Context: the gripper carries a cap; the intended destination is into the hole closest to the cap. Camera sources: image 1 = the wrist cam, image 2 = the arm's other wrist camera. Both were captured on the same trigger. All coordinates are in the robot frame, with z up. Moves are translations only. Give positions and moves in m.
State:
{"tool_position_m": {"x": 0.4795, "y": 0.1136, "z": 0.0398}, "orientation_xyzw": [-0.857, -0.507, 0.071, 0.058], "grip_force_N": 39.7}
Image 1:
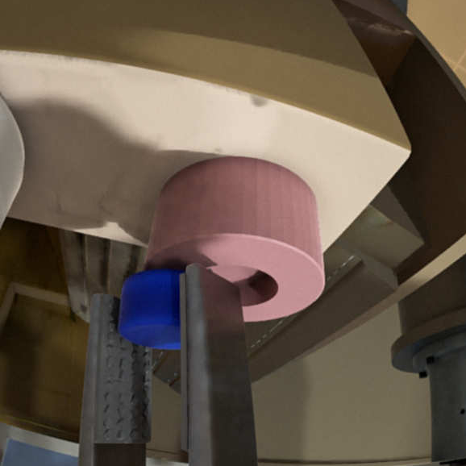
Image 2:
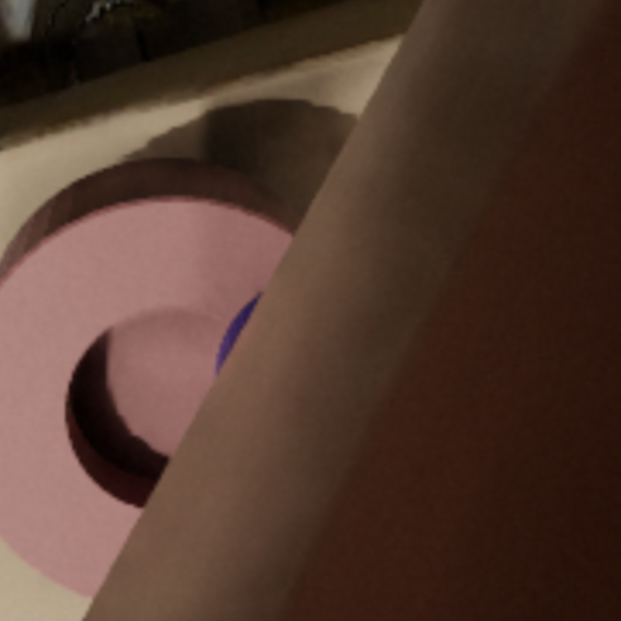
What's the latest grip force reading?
39.7 N
